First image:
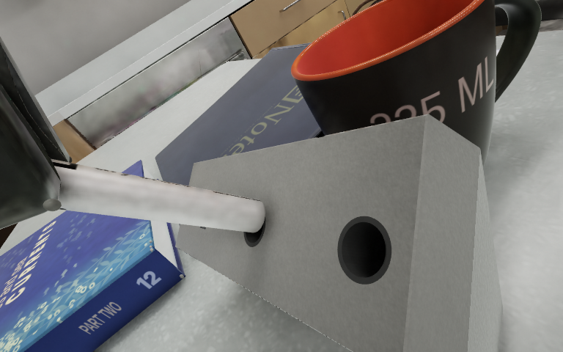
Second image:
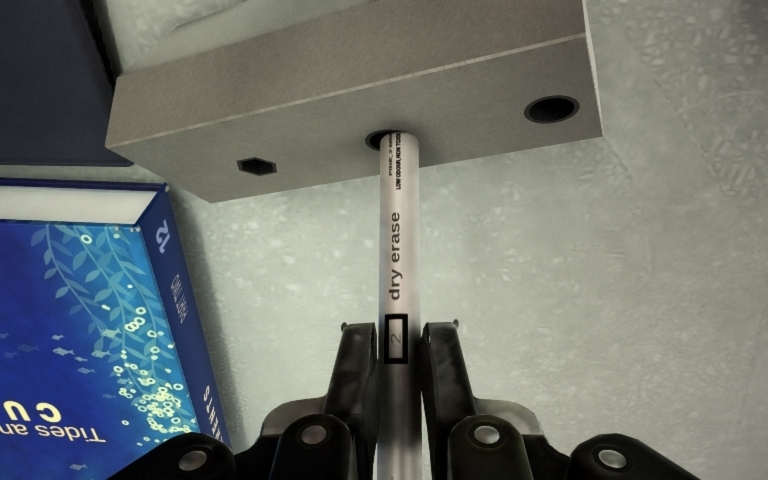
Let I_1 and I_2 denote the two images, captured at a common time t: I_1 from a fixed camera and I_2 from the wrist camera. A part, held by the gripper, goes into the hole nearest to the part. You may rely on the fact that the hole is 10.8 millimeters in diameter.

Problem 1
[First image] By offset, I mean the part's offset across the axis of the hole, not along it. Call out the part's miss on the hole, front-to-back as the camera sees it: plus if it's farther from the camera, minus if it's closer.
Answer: -4.4 mm

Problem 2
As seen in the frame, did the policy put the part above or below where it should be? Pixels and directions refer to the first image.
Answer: Above
